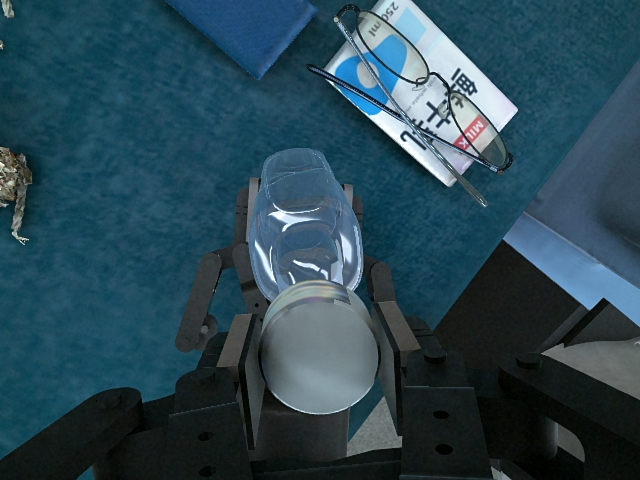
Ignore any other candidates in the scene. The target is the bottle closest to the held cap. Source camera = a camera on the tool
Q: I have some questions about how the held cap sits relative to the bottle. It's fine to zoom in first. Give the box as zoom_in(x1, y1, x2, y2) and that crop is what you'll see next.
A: zoom_in(240, 190, 460, 410)
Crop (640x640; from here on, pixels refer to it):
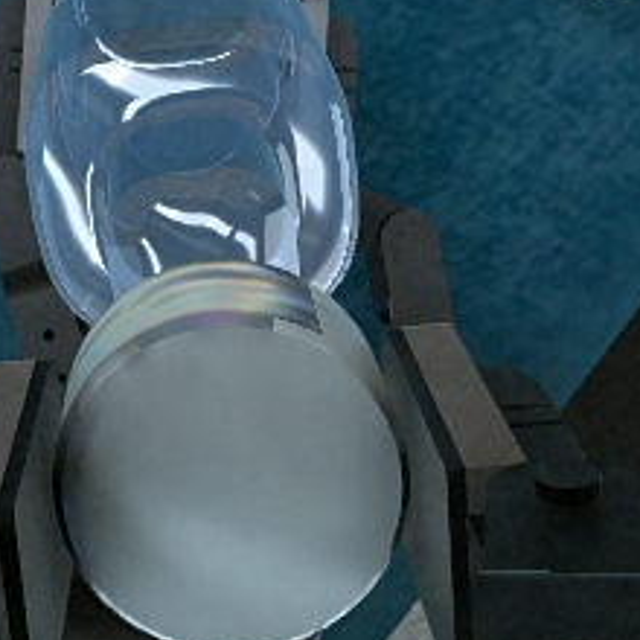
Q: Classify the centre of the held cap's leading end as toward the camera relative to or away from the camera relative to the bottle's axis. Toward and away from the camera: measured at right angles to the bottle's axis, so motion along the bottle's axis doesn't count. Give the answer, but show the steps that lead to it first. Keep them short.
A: Leading end at (226, 416), bottle at (203, 261)
Gap along the axis ≈ 44.4 mm
Pushed straight on, it lands at (204, 249)
Its miss has a component of 12.0 px toward the camera
Scale that way ≈ 6.95 px/mm
Offset = 12.0 / 6.95 = 1.7 mm
Final answer: toward
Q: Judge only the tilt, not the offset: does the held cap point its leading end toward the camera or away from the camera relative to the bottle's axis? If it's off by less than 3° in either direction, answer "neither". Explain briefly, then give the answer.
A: If it were straight, the held cap would be seen about 29° from end-on
It's seen about 23° from end-on
Its tail end leans 29 - 23 = 6° toward the camera, so its leading end points away from the camera
Final answer: away
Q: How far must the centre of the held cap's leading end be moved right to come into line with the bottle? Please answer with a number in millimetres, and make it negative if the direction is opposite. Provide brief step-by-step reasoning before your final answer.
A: Leading end at (226, 416), bottle at (203, 261)
Gap along the axis ≈ 44.4 mm
Pushed straight on, it lands at (204, 249)
Its miss has a component of 2.3 px right
Scale that way ≈ 7.56 px/mm
Offset = 2.3 / 7.56 = 0.3 mm
Final answer: -0.3
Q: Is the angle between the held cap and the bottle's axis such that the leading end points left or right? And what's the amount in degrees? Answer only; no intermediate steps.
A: 1° right
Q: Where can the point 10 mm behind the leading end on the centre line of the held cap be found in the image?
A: (230, 456)
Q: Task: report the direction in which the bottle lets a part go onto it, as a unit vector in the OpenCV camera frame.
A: [-0.07, -0.33, 0.94]
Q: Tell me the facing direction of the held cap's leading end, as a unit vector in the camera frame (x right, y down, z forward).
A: [-0.04, -0.22, 0.97]
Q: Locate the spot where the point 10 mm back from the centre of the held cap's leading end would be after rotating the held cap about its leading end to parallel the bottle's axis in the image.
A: (232, 466)
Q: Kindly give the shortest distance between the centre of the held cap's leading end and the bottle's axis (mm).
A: 1.8
